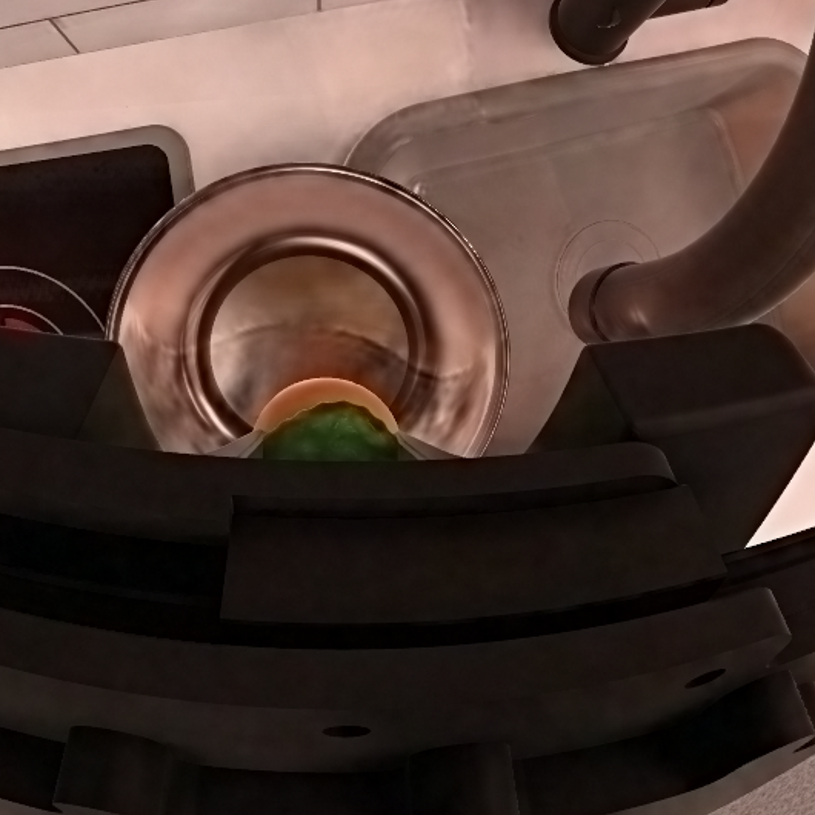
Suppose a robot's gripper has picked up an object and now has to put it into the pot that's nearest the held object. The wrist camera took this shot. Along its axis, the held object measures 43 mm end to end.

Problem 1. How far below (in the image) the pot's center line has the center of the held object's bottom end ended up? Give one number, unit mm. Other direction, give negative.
22

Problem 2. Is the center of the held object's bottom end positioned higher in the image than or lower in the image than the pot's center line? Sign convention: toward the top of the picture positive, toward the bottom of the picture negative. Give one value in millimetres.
-22
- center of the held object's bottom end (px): (325, 443)
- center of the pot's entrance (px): (304, 358)
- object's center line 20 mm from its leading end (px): (326, 456)

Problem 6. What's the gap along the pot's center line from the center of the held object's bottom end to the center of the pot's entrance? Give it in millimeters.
Can't tell exactly when looking along the axis: probably 13 to 35 mm. A side view would settle it.
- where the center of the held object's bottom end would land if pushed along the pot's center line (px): (324, 432)
